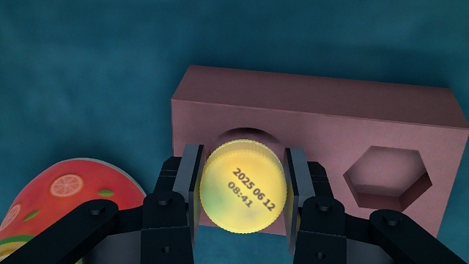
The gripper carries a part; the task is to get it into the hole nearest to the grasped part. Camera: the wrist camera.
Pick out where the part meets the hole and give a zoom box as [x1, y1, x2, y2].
[130, 54, 340, 264]
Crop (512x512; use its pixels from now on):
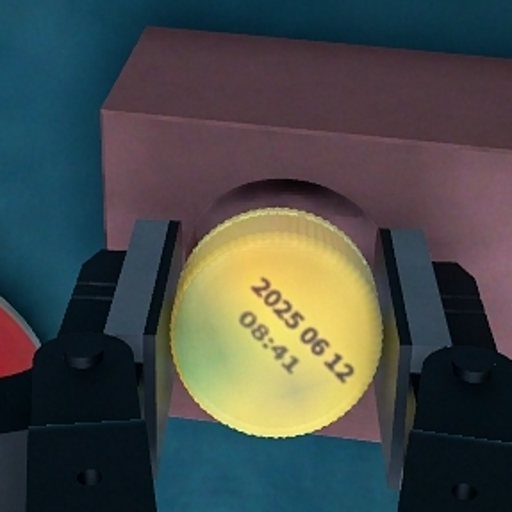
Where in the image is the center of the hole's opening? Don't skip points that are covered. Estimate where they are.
(287, 269)
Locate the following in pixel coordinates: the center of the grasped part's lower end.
(276, 306)
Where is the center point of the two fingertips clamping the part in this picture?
(276, 299)
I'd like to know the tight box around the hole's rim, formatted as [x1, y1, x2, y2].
[185, 178, 392, 352]
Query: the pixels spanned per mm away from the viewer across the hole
5.0
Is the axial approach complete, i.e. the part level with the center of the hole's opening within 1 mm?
no
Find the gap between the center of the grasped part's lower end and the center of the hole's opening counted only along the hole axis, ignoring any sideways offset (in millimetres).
16
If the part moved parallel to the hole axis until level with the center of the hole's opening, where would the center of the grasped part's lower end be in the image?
(289, 247)
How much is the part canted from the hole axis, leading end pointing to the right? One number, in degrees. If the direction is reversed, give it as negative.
-3
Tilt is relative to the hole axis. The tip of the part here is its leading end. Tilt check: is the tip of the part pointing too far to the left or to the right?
left
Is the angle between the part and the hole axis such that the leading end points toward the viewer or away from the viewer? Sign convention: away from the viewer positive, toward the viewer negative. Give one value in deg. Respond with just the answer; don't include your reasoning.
21
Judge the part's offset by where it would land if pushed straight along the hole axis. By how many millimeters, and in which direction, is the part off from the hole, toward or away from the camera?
4 mm toward the camera
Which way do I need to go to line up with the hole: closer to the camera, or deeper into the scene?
Deeper into the scene.
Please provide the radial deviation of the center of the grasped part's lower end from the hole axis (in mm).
4
